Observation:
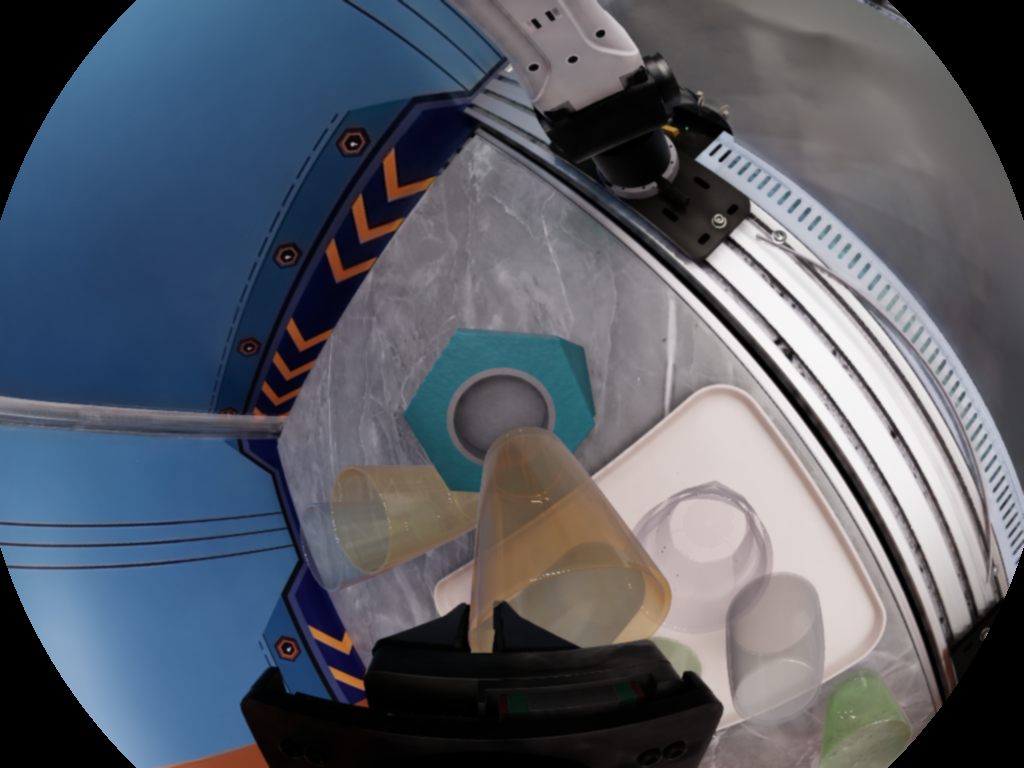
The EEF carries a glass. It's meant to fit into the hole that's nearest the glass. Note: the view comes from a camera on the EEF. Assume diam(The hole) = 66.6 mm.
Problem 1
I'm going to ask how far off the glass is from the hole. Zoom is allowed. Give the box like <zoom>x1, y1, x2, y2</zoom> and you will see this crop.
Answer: <zoom>300, 310, 660, 670</zoom>
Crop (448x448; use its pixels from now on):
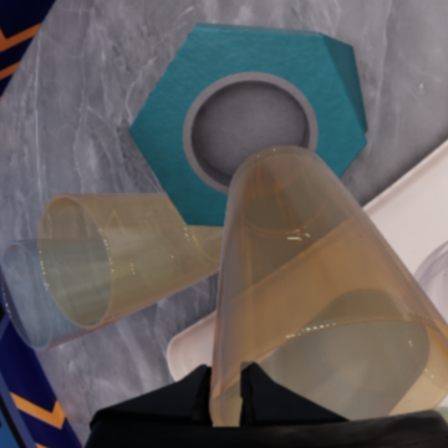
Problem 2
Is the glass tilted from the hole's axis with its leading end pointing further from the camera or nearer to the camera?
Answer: nearer
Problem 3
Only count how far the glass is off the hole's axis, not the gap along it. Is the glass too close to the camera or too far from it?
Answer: Too far
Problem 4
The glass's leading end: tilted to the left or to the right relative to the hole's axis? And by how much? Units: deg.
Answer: 0.7° left
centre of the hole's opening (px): (250, 138)
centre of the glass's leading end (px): (281, 192)
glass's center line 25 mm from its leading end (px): (288, 216)
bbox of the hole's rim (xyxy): [191, 80, 309, 190]
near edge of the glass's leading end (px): (271, 145)
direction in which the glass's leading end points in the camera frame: [-0.11, -0.30, 0.95]
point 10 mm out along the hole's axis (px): (252, 145)
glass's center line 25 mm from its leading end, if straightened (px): (287, 215)
